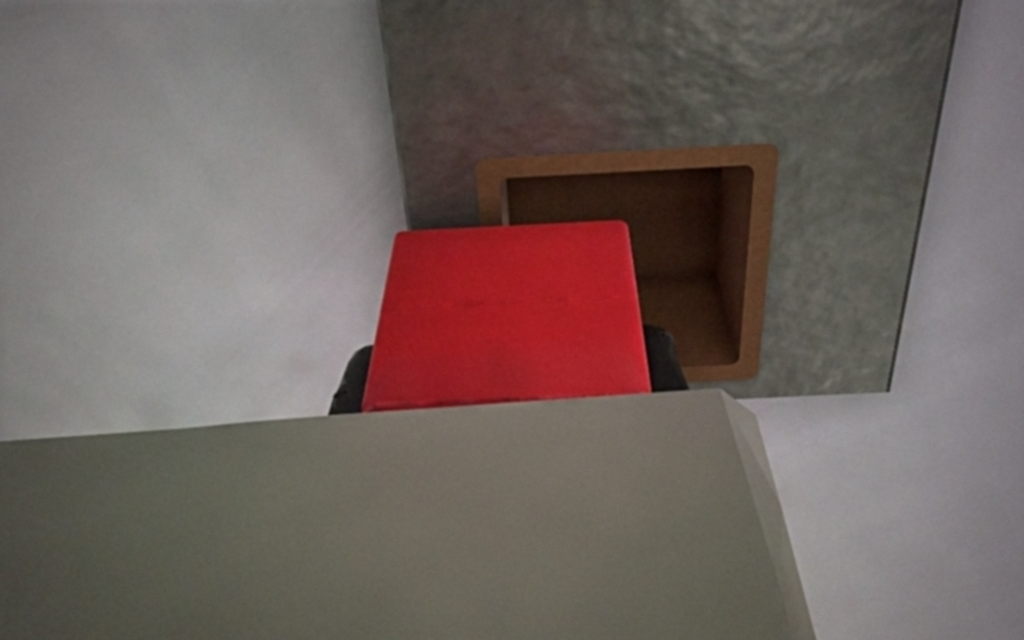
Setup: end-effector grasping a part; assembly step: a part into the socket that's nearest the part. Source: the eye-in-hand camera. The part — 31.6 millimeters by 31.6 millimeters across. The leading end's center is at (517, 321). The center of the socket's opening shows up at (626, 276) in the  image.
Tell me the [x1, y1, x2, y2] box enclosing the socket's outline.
[499, 164, 754, 375]
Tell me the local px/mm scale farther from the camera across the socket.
5.6
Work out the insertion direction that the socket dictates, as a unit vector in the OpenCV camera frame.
[0.00, -0.59, 0.81]
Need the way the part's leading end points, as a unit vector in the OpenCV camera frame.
[0.01, -0.58, 0.81]
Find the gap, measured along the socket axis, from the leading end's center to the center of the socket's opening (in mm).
8
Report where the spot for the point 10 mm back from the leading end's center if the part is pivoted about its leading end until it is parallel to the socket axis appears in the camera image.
(517, 365)
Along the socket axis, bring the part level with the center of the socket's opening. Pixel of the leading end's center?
(517, 289)
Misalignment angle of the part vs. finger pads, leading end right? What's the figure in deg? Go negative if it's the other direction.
0
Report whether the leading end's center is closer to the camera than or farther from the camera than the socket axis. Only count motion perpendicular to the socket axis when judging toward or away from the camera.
farther
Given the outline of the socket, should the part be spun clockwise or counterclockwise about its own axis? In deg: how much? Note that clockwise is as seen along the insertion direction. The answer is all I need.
0 deg
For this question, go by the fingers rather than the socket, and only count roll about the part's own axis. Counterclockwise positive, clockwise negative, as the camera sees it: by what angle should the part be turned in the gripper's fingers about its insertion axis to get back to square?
2°
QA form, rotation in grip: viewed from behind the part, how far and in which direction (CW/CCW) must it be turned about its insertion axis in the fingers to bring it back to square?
2° CCW
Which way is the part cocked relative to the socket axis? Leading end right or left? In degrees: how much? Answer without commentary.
1 deg right
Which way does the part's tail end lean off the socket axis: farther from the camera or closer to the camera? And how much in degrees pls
1 deg closer
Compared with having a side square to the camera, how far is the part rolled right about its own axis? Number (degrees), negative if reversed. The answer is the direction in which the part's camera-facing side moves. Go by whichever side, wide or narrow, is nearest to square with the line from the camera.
-4
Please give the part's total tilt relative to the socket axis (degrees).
1
